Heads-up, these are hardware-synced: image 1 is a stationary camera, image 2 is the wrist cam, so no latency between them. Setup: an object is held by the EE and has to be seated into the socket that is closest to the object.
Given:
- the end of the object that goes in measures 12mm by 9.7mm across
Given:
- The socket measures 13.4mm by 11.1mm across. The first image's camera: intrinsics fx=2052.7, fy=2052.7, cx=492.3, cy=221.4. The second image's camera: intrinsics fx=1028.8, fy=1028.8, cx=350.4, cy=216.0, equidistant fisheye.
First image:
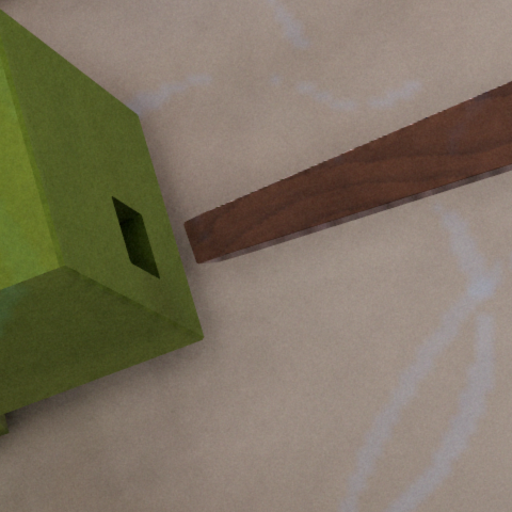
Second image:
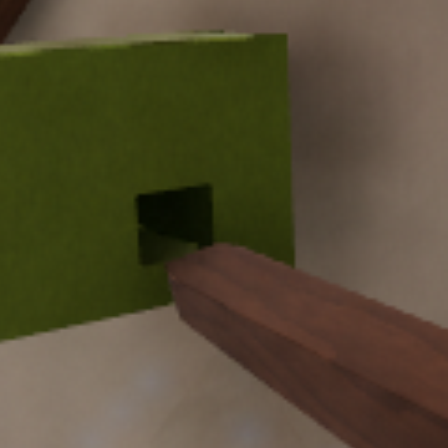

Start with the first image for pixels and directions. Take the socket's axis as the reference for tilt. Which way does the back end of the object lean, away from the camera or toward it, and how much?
Toward the camera, 6.2 degrees.

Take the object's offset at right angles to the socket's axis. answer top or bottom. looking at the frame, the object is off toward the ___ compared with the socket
bottom

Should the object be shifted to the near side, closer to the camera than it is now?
No

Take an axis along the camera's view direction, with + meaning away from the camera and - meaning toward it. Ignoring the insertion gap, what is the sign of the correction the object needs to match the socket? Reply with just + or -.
+

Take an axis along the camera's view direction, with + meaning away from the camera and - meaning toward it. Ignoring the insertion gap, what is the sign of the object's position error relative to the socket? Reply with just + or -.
-

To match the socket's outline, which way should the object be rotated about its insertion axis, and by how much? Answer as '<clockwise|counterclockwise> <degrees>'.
clockwise 11.9
